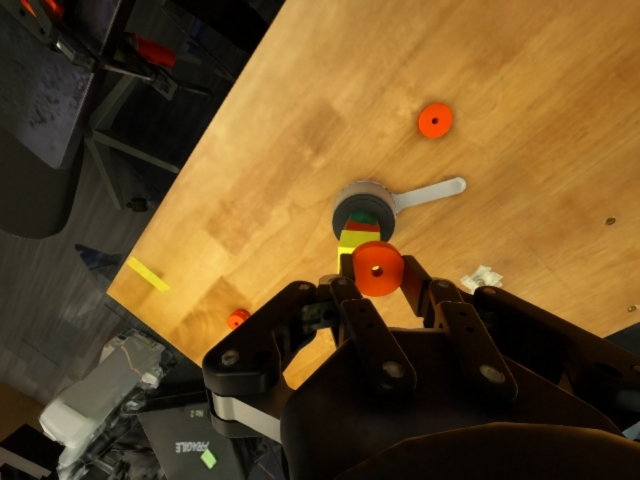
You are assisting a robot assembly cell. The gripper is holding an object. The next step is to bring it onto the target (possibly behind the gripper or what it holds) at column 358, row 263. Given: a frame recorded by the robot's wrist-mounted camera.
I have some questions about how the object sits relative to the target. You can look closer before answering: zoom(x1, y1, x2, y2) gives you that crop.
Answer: zoom(300, 170, 450, 320)
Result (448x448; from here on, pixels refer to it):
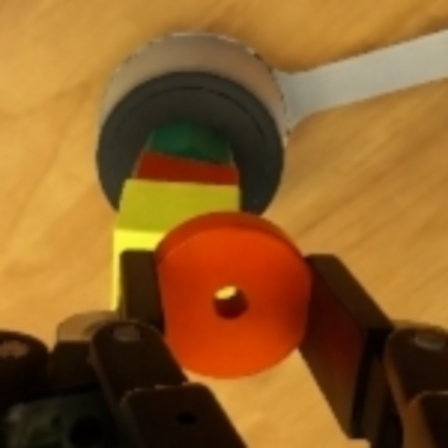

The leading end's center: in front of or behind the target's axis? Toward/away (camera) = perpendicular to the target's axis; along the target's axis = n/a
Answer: in front

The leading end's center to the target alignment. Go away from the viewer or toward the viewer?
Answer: away

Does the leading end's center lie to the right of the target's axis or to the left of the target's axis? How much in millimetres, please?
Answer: 12.1 mm right

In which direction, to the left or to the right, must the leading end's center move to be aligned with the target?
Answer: left

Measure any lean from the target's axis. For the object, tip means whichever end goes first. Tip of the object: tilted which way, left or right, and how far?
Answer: 8° to the left

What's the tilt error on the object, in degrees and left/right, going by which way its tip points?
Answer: 8° left
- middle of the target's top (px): (173, 280)
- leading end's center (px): (222, 285)
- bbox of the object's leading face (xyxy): [141, 209, 305, 355]
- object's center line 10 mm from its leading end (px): (230, 306)
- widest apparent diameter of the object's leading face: 165 px
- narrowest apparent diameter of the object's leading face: 146 px
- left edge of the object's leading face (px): (140, 284)
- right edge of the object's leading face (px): (305, 285)
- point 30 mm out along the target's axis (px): (167, 335)
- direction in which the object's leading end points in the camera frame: [0.04, -0.35, 0.94]
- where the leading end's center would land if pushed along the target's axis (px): (221, 222)
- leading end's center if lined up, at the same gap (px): (165, 350)
